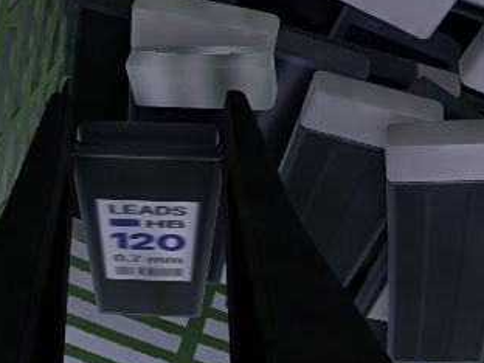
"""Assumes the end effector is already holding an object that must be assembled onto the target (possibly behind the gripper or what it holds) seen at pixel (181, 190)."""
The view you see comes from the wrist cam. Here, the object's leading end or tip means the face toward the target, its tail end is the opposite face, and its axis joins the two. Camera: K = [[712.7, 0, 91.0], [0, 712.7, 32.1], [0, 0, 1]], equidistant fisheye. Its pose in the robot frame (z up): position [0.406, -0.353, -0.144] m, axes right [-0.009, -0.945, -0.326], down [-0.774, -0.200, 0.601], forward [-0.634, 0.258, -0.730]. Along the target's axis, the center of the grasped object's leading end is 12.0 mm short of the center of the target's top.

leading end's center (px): (149, 224)
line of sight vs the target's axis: 52.1°
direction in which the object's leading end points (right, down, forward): [0.09, -0.72, 0.69]
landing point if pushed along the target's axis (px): (162, 189)
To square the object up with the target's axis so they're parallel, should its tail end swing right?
no
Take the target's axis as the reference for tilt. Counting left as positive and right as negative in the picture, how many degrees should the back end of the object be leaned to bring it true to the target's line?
14.2°
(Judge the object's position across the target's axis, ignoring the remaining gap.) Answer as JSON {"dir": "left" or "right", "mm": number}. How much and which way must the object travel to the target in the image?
{"dir": "right", "mm": 5}
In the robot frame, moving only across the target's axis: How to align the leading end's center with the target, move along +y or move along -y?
-y
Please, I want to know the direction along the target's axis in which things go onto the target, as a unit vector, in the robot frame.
[0.00, 0.00, -1.00]
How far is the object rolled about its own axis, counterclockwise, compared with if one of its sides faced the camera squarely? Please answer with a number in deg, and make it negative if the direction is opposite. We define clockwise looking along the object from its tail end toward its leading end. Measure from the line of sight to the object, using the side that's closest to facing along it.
1.8
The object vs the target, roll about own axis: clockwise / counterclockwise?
counterclockwise
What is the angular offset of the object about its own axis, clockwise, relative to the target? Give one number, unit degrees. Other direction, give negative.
-2.1
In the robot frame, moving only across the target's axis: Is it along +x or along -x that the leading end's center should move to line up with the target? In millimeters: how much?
2 mm +x
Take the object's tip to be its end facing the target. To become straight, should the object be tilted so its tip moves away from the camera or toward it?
It should be tilted so its tip moves away from the camera.
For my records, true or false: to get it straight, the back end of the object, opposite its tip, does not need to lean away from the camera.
True
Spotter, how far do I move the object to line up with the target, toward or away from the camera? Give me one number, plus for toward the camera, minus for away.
+2 mm
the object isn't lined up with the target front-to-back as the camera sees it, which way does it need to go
forward, toward the camera
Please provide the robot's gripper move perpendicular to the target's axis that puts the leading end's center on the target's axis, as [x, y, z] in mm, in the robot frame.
[1.8, -5.3, 0.0]
